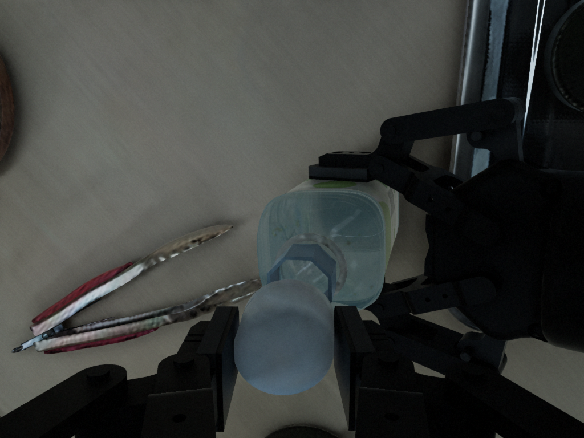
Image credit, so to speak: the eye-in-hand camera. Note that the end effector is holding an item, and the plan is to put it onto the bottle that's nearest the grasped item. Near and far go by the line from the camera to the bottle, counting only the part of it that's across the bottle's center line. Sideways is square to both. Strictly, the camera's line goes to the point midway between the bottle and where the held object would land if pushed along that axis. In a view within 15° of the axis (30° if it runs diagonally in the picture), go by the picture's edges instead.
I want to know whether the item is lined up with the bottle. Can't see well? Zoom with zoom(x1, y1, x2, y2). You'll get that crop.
zoom(170, 190, 360, 380)
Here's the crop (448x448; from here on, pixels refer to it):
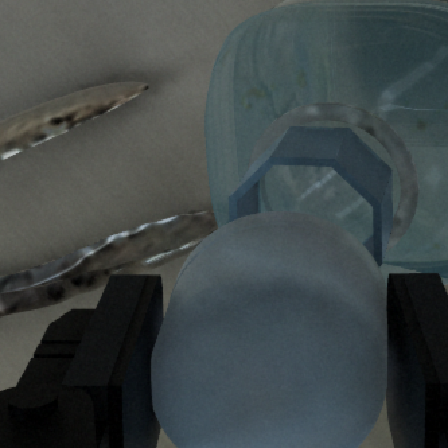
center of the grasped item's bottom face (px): (280, 309)
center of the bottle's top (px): (305, 231)
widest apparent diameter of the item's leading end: 217 px
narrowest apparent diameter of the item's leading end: 192 px
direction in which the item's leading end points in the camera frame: [-0.01, -0.30, 0.96]
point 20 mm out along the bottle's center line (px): (281, 283)
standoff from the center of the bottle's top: 21.8 mm
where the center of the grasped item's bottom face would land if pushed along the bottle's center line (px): (306, 249)

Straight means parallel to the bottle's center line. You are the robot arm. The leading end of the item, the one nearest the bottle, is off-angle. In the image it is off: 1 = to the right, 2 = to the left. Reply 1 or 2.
2

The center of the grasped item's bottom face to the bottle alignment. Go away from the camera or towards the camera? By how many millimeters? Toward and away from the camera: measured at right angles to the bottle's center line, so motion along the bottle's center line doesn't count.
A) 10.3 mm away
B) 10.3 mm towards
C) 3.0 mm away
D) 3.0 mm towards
D

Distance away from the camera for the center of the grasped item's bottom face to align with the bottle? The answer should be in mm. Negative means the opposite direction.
-3.0
